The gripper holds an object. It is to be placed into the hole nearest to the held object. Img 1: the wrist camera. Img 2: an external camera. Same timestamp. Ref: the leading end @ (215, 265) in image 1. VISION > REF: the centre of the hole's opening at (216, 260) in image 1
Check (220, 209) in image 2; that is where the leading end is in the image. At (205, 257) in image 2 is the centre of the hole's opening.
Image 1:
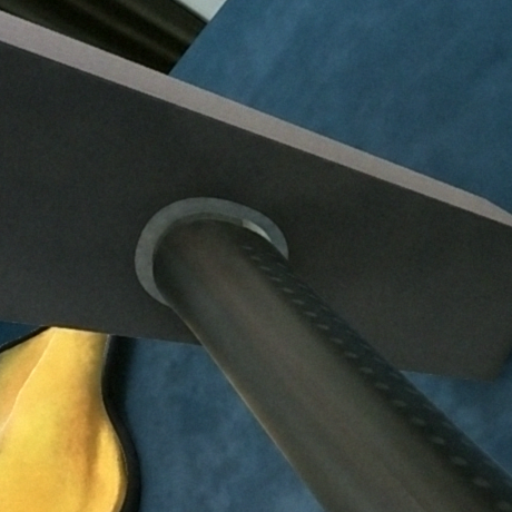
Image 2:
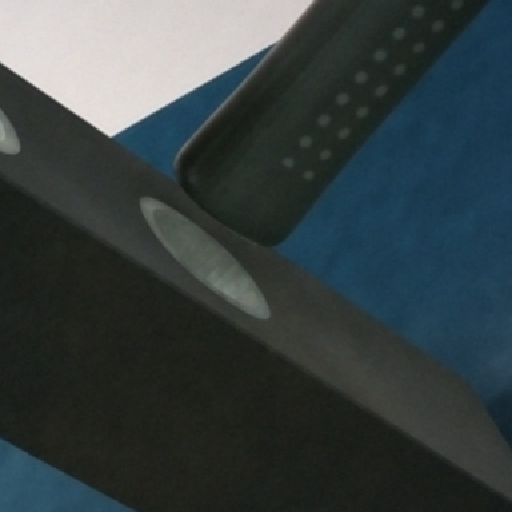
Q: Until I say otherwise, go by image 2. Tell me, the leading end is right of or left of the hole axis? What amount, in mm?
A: 3.9 mm left

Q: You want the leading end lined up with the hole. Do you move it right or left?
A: Right
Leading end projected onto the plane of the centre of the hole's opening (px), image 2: (187, 242)
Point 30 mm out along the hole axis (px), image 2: (330, 133)
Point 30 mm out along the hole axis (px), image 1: (279, 326)
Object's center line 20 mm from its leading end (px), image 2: (298, 120)
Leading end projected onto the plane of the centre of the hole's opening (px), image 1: (200, 249)

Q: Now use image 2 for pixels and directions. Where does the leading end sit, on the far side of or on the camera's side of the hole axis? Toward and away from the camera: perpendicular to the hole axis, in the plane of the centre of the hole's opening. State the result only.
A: Camera's side

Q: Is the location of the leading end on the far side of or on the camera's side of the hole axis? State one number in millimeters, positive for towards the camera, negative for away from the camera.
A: 1.2

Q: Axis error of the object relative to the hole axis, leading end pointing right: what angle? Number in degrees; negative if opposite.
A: 4
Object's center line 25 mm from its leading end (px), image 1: (262, 318)

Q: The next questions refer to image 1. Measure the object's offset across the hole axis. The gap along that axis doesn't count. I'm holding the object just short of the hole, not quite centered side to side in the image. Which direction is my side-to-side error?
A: Leftward.

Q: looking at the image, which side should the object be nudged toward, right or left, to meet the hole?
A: right
